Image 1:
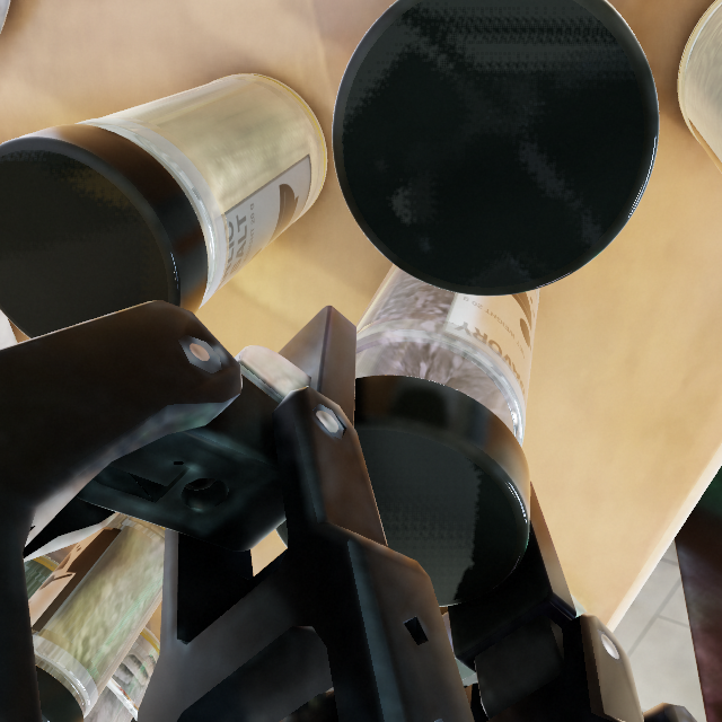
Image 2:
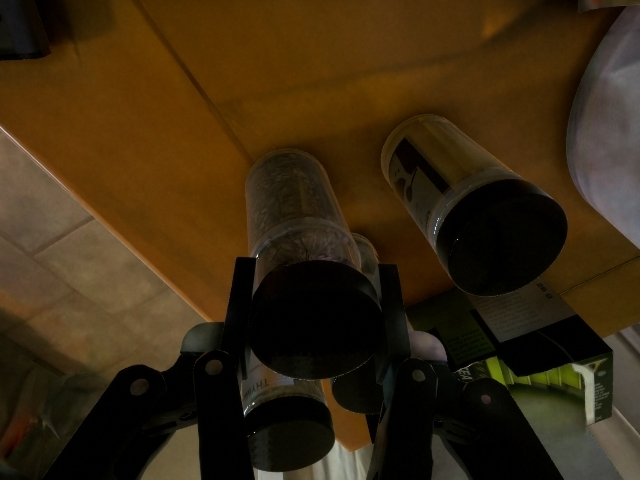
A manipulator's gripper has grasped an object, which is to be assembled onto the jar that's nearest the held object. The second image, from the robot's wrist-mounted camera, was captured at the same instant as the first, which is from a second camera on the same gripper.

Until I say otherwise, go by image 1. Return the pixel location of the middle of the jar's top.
[415, 426]
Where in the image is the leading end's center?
[403, 475]
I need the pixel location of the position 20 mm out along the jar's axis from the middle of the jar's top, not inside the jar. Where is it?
[393, 489]
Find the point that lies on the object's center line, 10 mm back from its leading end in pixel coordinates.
[393, 515]
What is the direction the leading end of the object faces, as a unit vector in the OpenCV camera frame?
[0.21, -0.55, 0.81]
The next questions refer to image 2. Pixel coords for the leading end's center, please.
[314, 311]
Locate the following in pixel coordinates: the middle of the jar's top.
[306, 274]
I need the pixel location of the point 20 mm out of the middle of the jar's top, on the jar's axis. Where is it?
[314, 310]
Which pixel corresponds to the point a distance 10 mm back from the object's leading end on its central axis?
[316, 332]
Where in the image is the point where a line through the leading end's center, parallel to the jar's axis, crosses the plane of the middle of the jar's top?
[307, 278]
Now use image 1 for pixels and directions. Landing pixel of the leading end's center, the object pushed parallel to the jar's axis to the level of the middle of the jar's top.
[422, 419]
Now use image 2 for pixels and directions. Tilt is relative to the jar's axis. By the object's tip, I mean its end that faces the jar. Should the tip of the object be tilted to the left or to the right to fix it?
The tip should be tilted to the left.
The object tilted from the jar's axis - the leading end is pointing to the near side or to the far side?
far side
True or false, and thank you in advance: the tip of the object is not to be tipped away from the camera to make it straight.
True
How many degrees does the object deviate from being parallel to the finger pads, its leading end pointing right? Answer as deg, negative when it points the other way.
-3
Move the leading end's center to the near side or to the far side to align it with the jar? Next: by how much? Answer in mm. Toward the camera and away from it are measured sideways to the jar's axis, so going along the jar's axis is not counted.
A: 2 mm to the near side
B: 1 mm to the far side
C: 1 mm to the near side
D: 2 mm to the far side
A
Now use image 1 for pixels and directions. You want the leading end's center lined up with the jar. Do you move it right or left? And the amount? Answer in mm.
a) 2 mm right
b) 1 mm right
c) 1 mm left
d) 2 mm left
c
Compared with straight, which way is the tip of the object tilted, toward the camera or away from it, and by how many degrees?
Toward the camera, 3°
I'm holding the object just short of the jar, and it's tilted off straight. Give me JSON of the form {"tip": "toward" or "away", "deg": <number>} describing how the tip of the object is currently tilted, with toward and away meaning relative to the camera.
{"tip": "toward", "deg": 3}
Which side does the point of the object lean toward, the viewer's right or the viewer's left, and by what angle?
The viewer's left, 4°
